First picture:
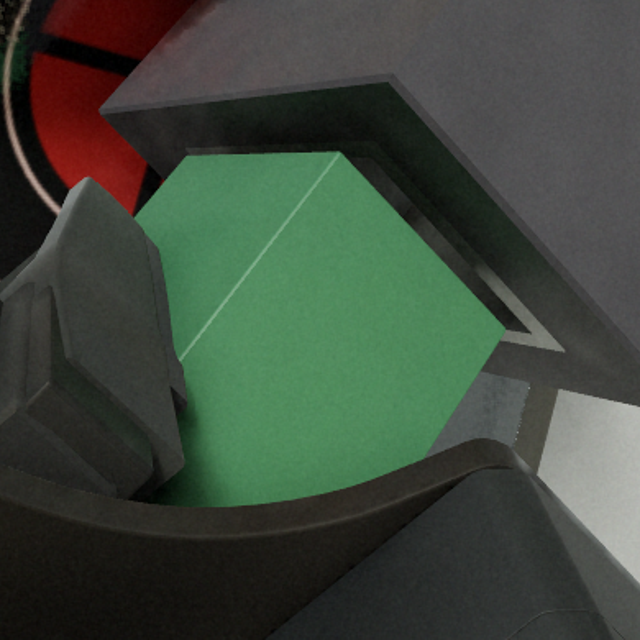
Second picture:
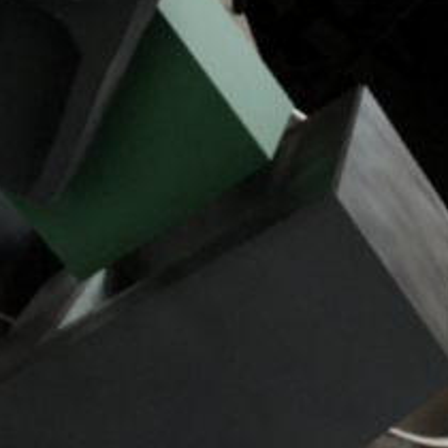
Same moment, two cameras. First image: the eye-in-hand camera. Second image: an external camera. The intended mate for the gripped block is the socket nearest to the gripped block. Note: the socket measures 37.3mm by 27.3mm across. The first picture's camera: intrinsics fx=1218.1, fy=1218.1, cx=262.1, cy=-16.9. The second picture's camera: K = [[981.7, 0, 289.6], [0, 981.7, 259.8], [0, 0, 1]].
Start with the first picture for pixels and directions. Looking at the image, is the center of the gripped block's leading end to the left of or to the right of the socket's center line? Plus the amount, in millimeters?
Left, 2 mm

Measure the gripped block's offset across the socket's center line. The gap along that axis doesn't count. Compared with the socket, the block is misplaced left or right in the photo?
Left

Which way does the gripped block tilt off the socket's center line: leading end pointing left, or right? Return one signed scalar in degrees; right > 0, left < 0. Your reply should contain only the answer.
0

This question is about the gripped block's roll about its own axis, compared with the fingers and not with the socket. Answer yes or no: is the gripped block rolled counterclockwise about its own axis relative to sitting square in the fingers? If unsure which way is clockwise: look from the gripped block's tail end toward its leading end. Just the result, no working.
Yes

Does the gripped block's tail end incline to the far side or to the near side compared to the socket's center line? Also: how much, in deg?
Far side, 1 degree

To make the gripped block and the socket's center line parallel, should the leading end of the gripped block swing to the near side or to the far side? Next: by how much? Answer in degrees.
Far side, 1 degree

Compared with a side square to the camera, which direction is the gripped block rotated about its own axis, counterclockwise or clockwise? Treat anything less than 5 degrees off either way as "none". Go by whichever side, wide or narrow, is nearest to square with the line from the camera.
Clockwise

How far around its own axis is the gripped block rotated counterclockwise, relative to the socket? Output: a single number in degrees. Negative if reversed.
1

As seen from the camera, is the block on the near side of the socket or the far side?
near

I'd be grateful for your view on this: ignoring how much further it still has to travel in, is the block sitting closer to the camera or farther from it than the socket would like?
closer
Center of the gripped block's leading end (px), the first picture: x=332, y=233
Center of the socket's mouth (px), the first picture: x=355, y=239
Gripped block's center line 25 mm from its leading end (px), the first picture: x=191, y=421
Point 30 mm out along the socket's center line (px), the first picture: x=196, y=458
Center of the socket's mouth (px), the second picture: x=173, y=234
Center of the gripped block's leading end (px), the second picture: x=191, y=192
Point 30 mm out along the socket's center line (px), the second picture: x=50, y=74
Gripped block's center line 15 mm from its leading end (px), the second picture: x=131, y=115
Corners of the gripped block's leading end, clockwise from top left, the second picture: x=127, y=216, x=295, y=106, x=271, y=161, x=80, y=284
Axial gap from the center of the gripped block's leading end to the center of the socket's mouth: 3 mm
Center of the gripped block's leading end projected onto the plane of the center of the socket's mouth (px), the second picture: x=203, y=208
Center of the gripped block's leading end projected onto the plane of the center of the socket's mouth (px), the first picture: x=348, y=211
